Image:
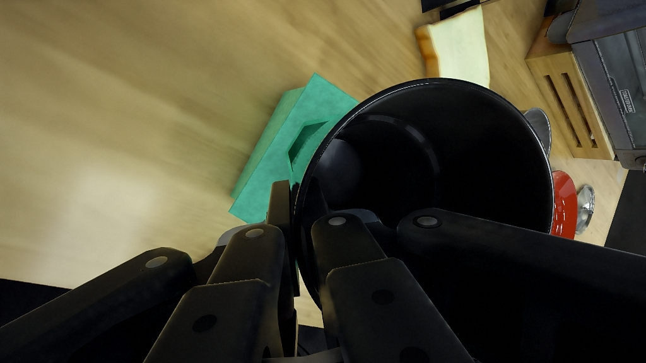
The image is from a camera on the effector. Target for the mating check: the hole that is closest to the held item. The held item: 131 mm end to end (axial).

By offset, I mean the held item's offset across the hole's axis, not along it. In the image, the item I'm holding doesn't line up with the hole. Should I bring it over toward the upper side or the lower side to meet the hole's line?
upper
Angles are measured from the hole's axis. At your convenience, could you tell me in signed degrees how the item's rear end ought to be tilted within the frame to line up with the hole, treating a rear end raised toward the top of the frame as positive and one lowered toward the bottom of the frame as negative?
+3.4°
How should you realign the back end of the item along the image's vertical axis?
Tilt it up
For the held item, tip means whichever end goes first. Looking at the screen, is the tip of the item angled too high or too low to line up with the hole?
Too high
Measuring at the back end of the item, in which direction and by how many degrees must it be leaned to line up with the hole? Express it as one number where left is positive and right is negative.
+7.7°
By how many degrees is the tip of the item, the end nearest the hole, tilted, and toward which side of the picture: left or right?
7.7° to the left
